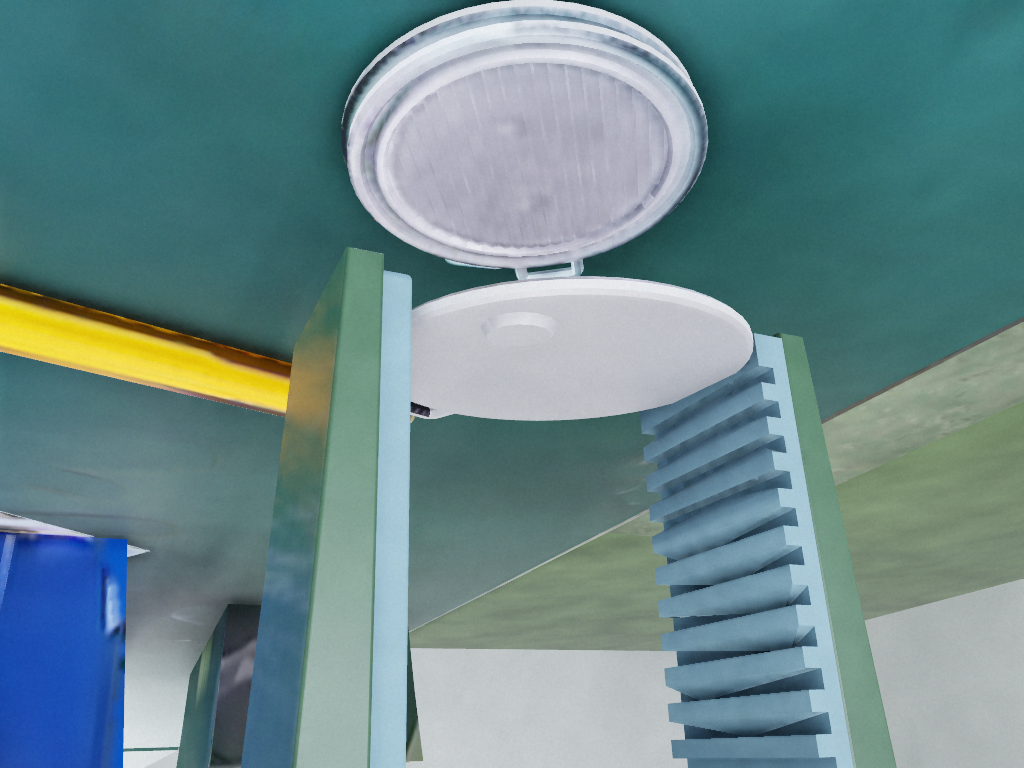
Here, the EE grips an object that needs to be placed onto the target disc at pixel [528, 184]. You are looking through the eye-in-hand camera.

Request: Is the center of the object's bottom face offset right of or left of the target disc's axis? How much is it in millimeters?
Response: 0 mm
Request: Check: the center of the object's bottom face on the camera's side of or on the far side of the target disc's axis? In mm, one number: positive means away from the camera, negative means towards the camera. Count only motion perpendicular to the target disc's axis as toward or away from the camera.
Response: 4
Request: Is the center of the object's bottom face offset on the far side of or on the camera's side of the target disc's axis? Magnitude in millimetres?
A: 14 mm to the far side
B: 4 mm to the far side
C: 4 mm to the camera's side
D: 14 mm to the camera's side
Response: B
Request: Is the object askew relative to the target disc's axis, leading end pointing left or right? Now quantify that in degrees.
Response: 2.2 degrees right
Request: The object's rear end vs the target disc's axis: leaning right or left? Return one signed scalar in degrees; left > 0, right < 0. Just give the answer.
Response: 2.2
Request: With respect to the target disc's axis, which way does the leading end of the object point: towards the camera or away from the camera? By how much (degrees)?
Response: 7.1 degrees towards
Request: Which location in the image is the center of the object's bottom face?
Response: (543, 359)
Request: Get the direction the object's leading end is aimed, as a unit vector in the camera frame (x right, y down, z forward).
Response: [-0.03, -0.95, 0.31]
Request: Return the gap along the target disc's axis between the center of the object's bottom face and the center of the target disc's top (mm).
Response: 22
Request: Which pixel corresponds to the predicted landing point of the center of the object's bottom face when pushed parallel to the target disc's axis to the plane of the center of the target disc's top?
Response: (530, 205)
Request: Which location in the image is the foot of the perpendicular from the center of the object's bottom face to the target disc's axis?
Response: (541, 343)
